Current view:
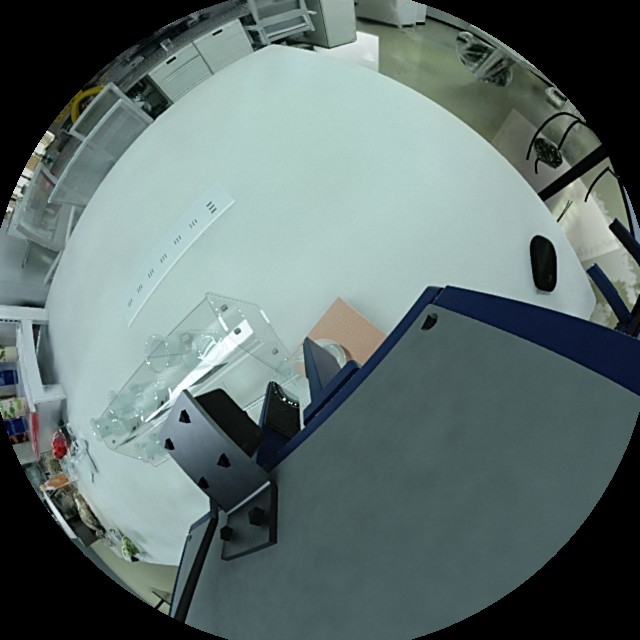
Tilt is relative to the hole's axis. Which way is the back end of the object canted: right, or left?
It's canted left.
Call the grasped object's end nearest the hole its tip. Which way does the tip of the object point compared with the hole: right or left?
Right
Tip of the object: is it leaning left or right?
Right.
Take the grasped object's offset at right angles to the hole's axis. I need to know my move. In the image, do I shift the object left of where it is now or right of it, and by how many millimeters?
Right of it, 6.7 mm
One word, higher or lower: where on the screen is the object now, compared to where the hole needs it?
higher
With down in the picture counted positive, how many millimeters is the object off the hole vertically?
-7.2 mm
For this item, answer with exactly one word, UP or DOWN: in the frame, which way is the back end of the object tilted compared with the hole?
DOWN
